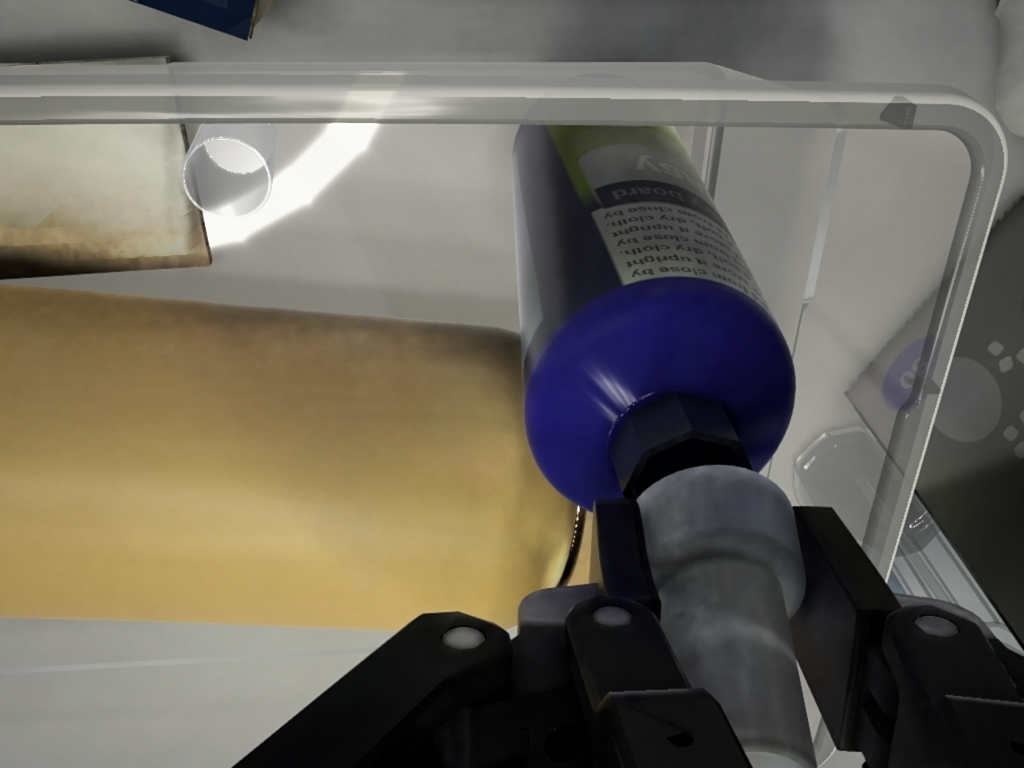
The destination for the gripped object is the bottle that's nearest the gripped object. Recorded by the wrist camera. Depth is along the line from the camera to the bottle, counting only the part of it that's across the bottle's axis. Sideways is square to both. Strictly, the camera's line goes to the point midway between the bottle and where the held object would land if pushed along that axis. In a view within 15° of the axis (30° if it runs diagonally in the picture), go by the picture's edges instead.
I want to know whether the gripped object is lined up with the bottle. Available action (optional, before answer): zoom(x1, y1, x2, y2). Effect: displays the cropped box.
zoom(480, 268, 980, 768)
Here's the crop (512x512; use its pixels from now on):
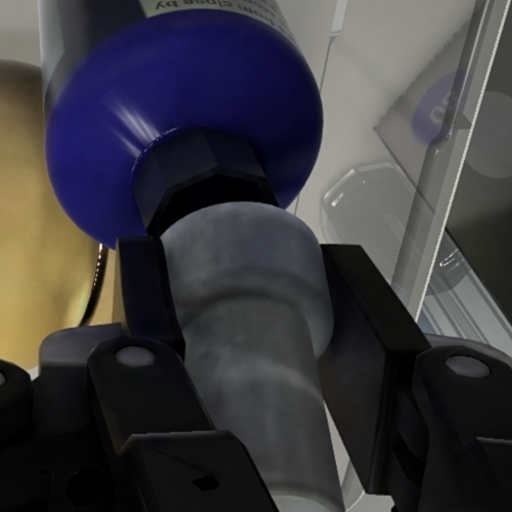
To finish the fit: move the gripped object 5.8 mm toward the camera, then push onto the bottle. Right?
Not yet. Swing the gripped object's rear end 8° right, pivoting on its leading end. Then make that move, and slide it straight on.
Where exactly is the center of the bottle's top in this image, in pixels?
x=214, y=222
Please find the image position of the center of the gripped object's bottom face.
x=233, y=265
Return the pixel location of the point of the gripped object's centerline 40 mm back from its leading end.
x=275, y=479
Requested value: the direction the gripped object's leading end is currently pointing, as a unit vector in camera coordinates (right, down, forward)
[0.02, -0.59, 0.81]
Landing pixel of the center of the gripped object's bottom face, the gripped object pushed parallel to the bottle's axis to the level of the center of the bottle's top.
x=226, y=246
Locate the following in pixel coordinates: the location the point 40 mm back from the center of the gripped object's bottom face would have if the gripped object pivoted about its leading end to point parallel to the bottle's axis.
x=317, y=464
